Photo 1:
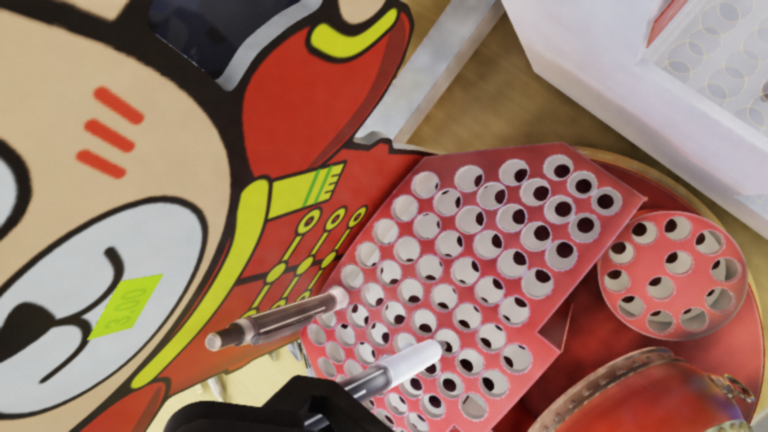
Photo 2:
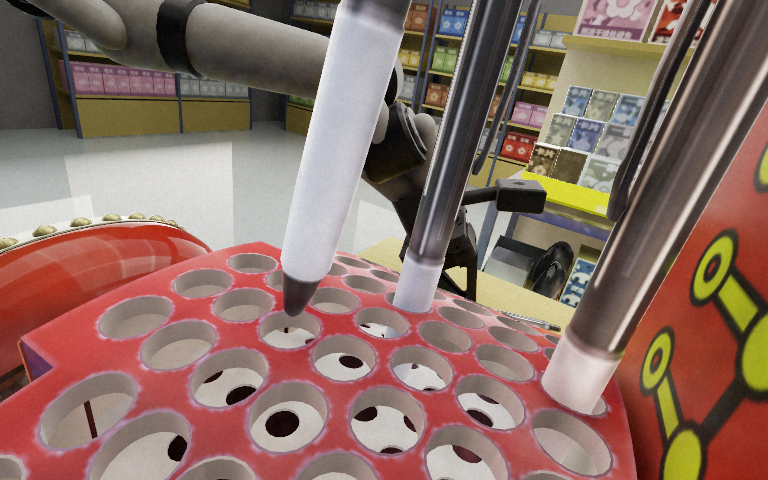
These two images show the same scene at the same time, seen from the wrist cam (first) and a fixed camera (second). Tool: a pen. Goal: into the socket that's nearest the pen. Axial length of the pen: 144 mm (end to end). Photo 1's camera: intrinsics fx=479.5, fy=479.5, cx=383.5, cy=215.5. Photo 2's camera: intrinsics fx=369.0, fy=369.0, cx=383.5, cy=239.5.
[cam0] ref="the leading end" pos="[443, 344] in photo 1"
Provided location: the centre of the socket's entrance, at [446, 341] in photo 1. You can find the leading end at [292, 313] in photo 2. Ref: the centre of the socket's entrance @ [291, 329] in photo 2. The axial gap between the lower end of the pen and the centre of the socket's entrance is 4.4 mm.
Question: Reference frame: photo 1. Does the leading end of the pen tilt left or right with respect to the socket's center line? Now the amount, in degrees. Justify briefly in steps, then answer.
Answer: Leading end at [443, 344]
50 mm back along its center line: [390, 372]
If it were straight, that would be at [408, 380]
The difference has a component of 18.5 px left
At about 2.43 px/mm, that's 18.5 / 2.43 = 7.6 mm
Its back end leans asin(7.6 / 50) = 9° that way, so its leading end points right
Final answer: 9° right
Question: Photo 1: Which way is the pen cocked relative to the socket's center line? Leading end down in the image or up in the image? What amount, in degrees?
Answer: 2° down
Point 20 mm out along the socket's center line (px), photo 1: [434, 354]
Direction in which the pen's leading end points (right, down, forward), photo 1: [0.52, 0.01, 0.85]
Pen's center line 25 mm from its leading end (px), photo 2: [319, 211]
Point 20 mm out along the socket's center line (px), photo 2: [296, 249]
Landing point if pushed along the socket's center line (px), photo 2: [291, 329]
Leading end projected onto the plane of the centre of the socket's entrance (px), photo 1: [446, 341]
